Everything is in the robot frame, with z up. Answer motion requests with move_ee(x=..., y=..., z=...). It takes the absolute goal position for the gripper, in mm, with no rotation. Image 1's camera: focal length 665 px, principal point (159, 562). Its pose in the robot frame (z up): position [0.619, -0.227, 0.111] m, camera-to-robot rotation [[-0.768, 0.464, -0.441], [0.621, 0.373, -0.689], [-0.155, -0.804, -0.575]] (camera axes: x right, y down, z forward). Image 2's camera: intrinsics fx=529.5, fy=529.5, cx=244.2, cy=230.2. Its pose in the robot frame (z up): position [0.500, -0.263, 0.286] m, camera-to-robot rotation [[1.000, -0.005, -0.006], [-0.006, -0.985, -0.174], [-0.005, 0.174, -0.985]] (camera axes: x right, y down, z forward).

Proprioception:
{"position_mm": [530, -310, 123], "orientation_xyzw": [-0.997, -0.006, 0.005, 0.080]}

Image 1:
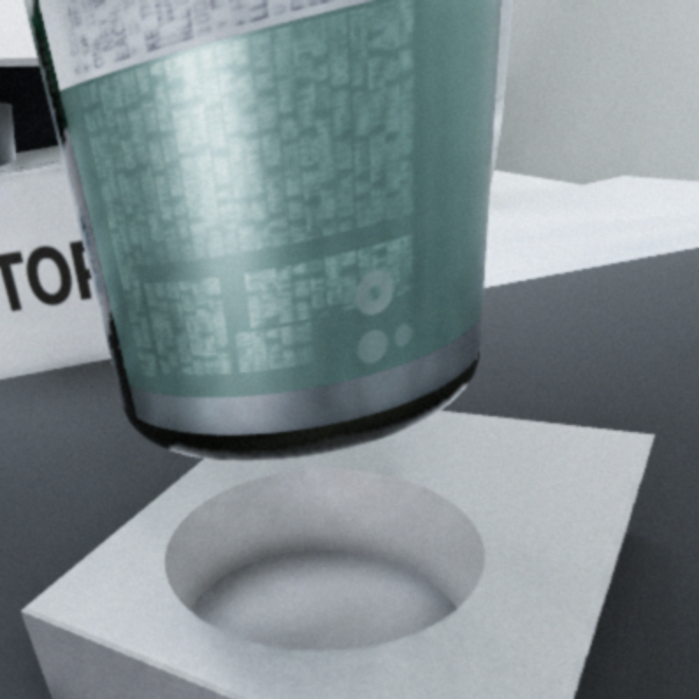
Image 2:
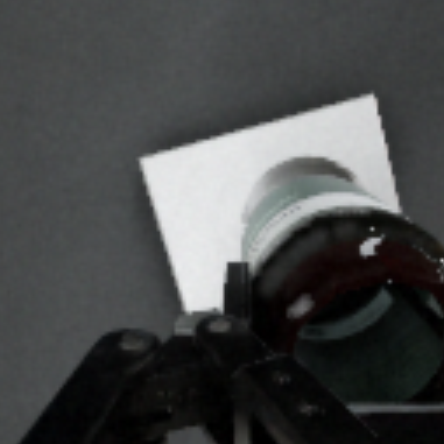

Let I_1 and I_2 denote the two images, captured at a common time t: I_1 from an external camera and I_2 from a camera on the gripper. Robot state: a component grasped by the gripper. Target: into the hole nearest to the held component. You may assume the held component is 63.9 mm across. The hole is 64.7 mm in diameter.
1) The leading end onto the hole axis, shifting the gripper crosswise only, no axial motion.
move_ee(x=531, y=-304, z=123)
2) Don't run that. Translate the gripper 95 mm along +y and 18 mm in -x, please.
move_ee(x=512, y=-215, z=123)
